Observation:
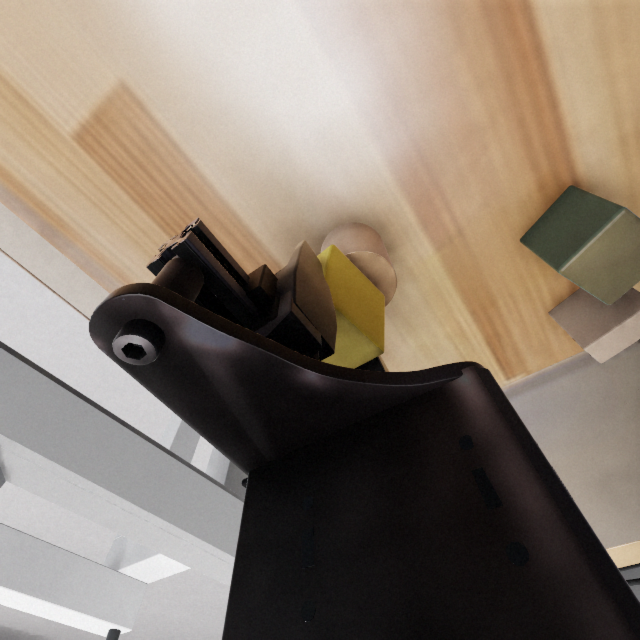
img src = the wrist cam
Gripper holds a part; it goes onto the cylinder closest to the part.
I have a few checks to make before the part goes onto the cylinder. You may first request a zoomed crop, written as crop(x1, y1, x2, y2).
crop(190, 210, 440, 460)
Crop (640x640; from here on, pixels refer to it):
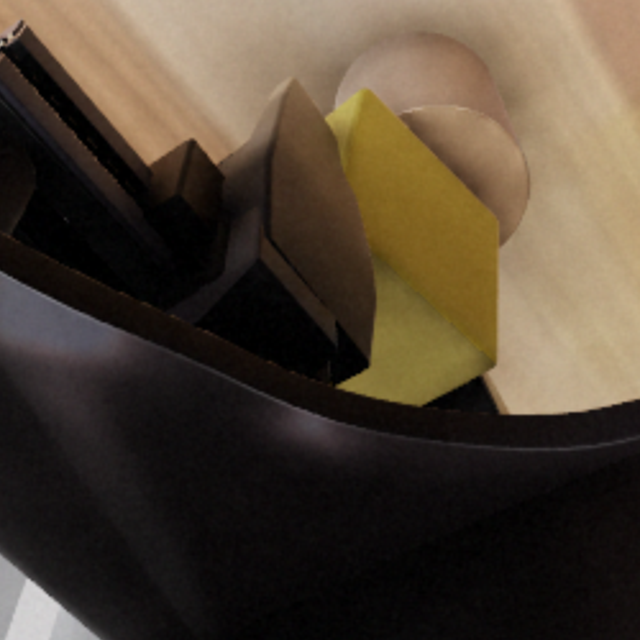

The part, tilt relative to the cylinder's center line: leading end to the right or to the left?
right

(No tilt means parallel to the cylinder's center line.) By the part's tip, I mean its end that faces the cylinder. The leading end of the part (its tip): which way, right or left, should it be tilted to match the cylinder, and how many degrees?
Left, 9.5°

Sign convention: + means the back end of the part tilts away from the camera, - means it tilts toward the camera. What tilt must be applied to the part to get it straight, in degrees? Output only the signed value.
-4.4

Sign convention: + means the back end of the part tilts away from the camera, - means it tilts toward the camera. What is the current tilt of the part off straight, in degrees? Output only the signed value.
+4.4
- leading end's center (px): [357, 210]
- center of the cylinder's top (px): [433, 197]
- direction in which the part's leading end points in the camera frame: [0.14, -0.64, 0.75]
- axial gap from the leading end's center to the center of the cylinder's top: 4 mm
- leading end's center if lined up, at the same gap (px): [436, 209]
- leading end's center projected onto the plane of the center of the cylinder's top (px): [356, 197]
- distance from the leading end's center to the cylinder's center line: 11 mm
